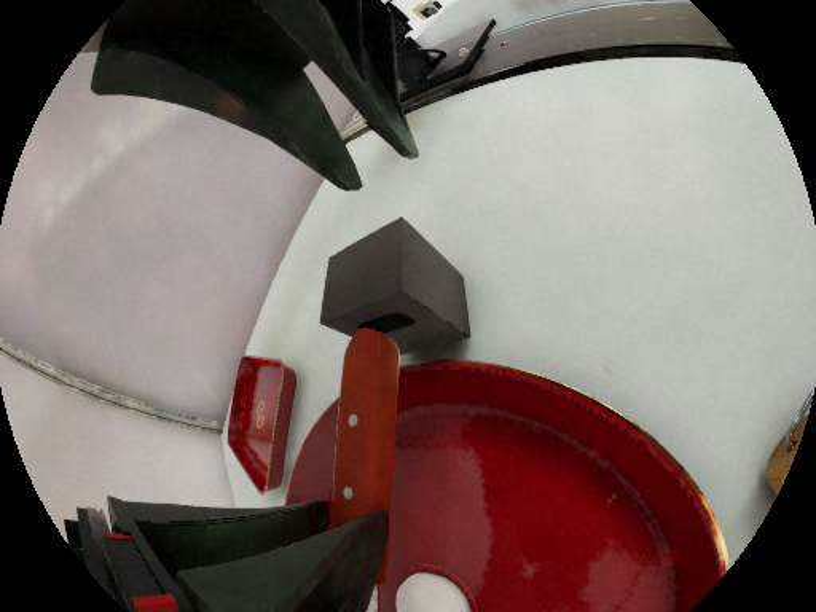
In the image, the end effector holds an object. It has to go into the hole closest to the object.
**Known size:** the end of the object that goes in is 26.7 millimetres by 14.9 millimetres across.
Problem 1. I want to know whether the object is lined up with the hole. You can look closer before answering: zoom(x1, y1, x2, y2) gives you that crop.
zoom(160, 250, 510, 600)
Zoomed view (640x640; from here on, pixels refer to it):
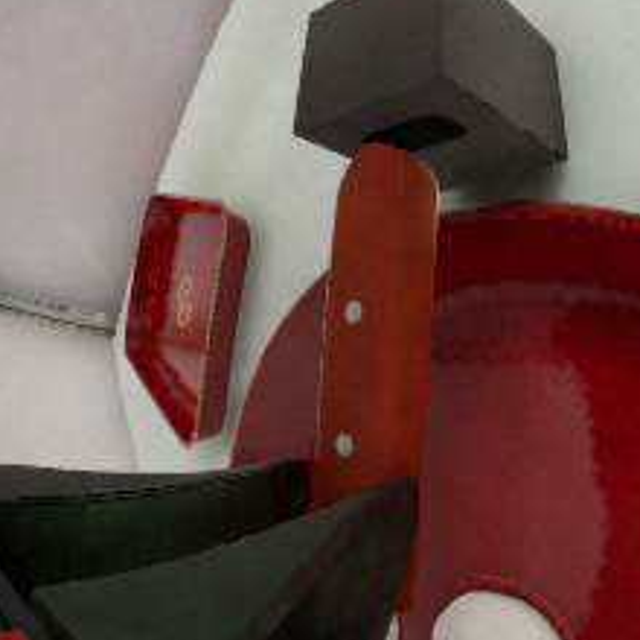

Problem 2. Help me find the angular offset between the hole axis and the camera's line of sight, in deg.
66°

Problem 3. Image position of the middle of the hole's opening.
(413, 136)

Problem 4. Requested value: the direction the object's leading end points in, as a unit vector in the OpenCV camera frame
[0.03, -0.85, 0.53]

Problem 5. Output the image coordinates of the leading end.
(389, 154)

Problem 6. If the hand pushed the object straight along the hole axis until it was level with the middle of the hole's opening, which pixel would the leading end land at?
(390, 128)

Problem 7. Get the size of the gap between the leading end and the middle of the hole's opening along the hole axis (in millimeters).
8 mm

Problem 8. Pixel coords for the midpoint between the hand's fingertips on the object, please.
(360, 523)

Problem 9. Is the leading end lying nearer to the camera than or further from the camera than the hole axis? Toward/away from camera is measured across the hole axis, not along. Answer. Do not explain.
nearer

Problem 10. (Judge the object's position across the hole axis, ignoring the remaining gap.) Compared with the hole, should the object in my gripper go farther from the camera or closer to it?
It should go farther from the camera.

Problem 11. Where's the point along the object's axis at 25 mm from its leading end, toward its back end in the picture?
(381, 245)

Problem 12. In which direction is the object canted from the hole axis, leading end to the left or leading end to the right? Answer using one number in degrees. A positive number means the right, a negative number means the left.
3

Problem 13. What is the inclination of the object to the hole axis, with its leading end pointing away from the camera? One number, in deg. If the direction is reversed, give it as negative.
4

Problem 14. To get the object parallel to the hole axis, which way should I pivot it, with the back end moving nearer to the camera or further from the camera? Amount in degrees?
further, 4°

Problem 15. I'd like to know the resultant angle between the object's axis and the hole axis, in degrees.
5°
